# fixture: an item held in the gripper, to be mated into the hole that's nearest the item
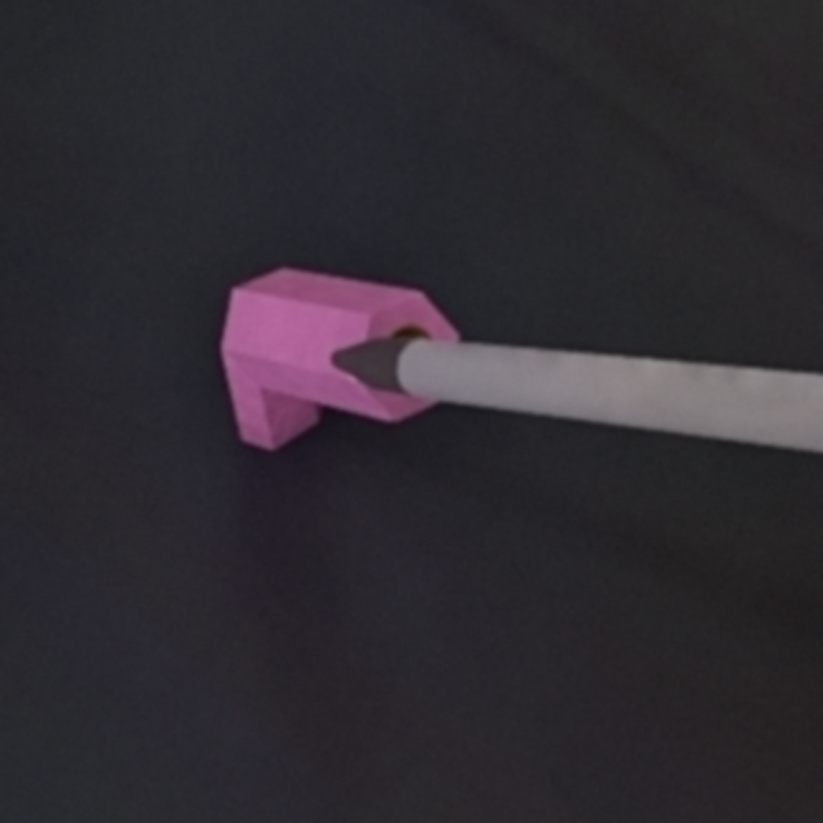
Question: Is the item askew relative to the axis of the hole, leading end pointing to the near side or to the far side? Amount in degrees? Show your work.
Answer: If it were straight, the item would be seen about 34° from end-on
It's seen about 31° from end-on
Its tail end leans 34 - 31 = 3° to the near side, so its leading end points to the far side
=> 3° to the far side
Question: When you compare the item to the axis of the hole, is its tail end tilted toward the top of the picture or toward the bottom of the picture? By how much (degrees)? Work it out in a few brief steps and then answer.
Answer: Leading end at (335,358)
50 mm back along its center line: (734,403)
If it were straight, that would be at (759,456)
The difference has a component of 46.1 px toward the top of the picture
At about 15.69 px/mm, that's 46.1 / 15.69 = 2.9 mm
Its tail end leans asin(2.9 / 50) = 3° that way, so its leading end points toward the bottom of the picture
=> 3° up
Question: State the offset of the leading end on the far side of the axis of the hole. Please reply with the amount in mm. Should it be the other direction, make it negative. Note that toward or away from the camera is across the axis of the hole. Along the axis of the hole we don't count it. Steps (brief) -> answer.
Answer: Leading end at (335,358), hole at (408,357)
Gap along the axis ≈ 2.2 mm
Pushed straight in, it lands at (321,355)
Its miss has a component of 86.3 px to the near side
Scale that way ≈ 9.48 px/mm
Offset = 86.3 / 9.48 = 9.1 mm
=> -9.1
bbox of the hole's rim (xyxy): [383, 327, 433, 388]
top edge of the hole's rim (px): (415,327)
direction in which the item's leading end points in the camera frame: [-0.57, -0.14, 0.81]
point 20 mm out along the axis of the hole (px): (552,389)
